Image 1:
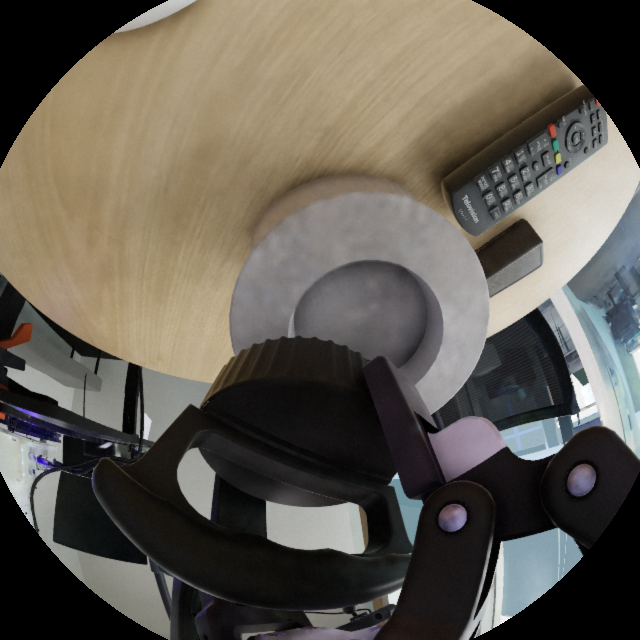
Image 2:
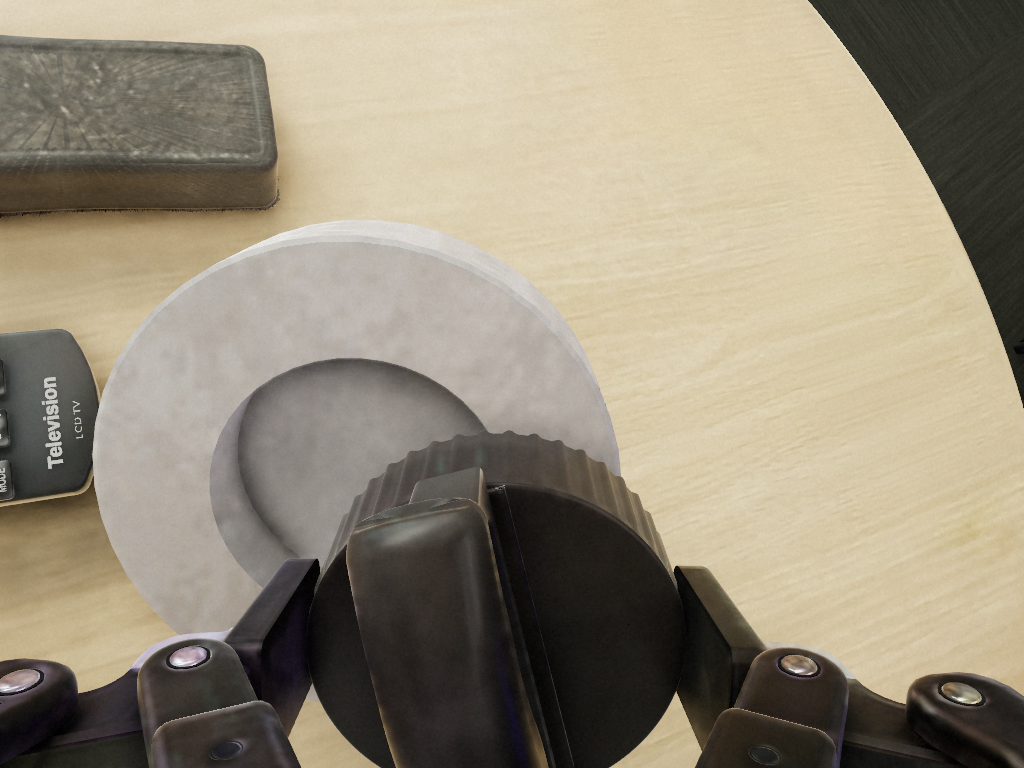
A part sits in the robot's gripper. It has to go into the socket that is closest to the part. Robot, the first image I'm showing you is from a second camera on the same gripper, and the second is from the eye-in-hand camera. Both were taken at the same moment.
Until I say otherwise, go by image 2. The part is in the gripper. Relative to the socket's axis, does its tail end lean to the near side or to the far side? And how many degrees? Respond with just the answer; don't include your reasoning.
0°

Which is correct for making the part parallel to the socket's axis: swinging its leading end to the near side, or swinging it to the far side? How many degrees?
0°
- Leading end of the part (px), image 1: [302, 417]
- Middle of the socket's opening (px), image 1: [369, 342]
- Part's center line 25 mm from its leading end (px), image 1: [296, 473]
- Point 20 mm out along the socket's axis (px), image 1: [377, 366]
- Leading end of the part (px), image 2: [497, 585]
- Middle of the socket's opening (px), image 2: [359, 500]
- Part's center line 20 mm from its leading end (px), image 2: [497, 651]
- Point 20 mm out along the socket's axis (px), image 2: [342, 546]
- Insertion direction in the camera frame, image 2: [-0.01, -0.33, 0.94]
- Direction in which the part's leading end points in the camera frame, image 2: [-0.02, -0.33, 0.94]
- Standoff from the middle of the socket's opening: 26.5 mm
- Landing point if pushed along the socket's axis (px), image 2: [498, 519]
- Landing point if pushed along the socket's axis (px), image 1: [307, 378]
